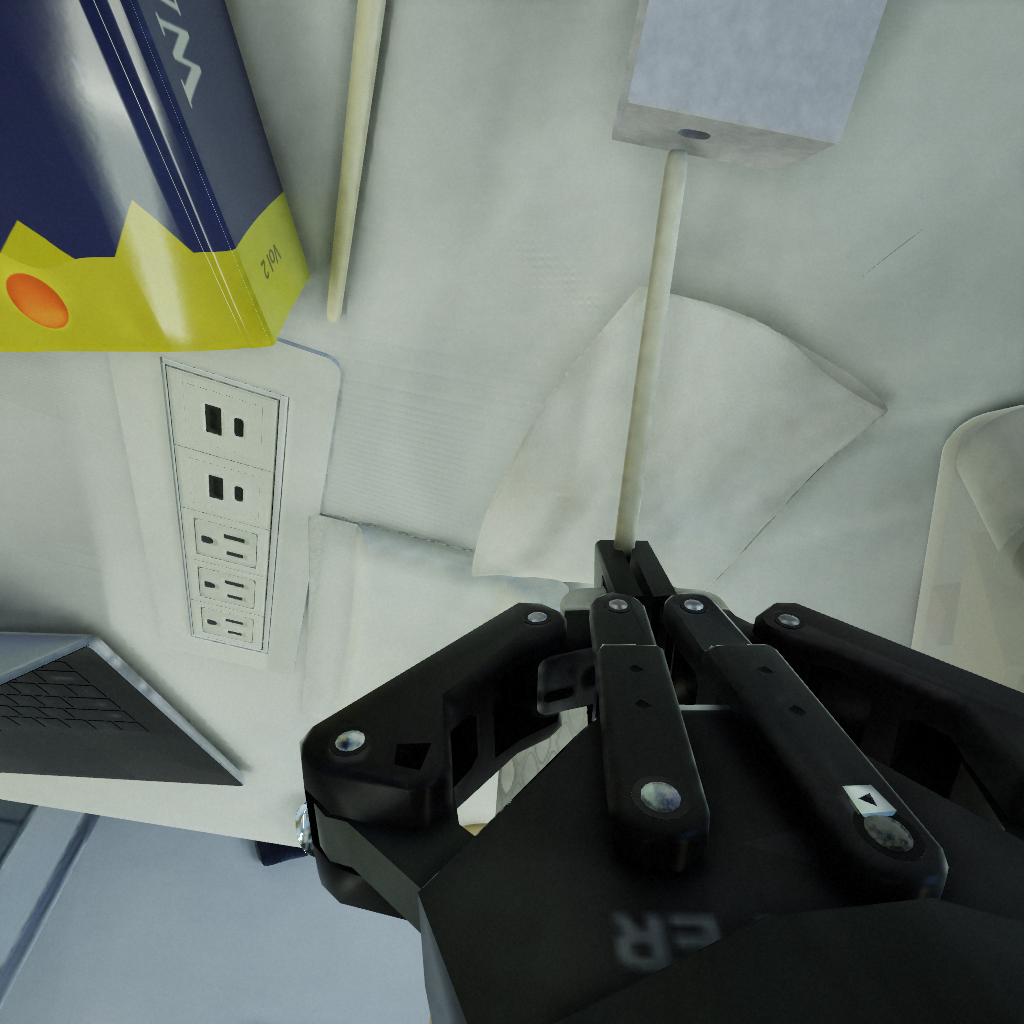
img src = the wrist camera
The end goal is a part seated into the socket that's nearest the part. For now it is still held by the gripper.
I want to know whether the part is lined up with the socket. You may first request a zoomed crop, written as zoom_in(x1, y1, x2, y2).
zoom_in(590, 100, 760, 270)
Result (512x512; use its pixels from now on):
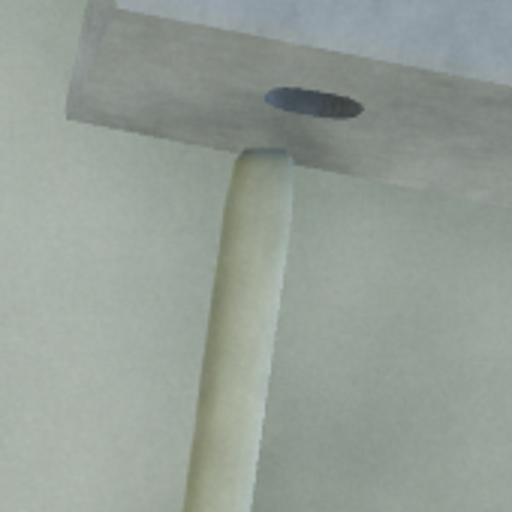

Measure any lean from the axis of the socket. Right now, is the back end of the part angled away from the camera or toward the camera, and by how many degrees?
Away from the camera, 14 degrees

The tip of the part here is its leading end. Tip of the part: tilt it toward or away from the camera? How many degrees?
Away, 14°

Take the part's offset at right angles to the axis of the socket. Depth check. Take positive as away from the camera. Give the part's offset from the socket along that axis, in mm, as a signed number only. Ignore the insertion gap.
+4.5

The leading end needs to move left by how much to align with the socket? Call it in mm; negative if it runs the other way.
-2.2

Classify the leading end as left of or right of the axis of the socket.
Left

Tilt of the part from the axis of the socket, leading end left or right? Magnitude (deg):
7 deg left

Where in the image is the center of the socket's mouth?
(313, 103)

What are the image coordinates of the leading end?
(265, 148)

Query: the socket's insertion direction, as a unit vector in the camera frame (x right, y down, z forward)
[0.18, -0.91, -0.37]

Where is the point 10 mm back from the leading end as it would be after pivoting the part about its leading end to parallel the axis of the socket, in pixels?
(221, 324)

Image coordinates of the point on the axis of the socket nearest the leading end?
(305, 135)

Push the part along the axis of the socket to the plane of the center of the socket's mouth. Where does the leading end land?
(272, 118)
